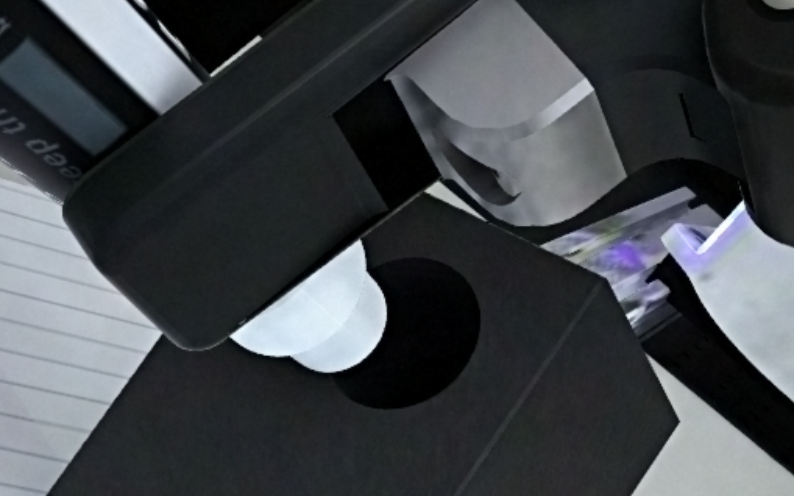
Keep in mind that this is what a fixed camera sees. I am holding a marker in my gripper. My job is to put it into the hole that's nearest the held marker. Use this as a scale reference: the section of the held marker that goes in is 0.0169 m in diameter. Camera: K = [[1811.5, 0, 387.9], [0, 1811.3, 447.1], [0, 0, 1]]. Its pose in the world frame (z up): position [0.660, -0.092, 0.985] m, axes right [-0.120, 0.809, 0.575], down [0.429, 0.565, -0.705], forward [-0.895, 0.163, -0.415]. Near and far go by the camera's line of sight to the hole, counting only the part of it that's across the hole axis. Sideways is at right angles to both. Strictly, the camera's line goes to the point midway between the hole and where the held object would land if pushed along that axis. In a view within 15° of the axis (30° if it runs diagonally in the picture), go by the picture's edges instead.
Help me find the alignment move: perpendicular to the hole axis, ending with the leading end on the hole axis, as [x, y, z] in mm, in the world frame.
[-1.5, 1.4, 4.3]

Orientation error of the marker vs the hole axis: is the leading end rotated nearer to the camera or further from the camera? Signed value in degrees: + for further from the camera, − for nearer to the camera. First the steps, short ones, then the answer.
If it were straight, the marker would be seen about 35° from end-on
It's seen about 30° from end-on
Its rear end leans 35 - 30 = 5° nearer to the camera, so its leading end points further from the camera
Answer: 5

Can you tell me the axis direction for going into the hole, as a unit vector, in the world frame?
[-0.64, 0.63, -0.43]

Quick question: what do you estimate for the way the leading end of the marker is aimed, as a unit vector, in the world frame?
[-0.73, 0.58, -0.37]

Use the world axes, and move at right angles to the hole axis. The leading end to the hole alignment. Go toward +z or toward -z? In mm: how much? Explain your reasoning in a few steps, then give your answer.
Move to the right ≈ 4.8 mm, along [-0.33, 0.28, 0.90]
Move further from the camera ≈ -0.1 mm, along [-0.69, -0.72, -0.03]
z: 4.8 × 0.9 + -0.1 × -0.03 = 4.3 mm
Answer: +z, 4.3 mm

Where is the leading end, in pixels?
(334, 319)

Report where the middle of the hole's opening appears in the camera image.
(400, 332)

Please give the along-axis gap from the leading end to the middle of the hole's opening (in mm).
9.8 mm

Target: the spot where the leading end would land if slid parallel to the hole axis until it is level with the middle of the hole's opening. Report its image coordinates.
(366, 358)

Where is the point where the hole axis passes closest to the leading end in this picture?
(369, 292)
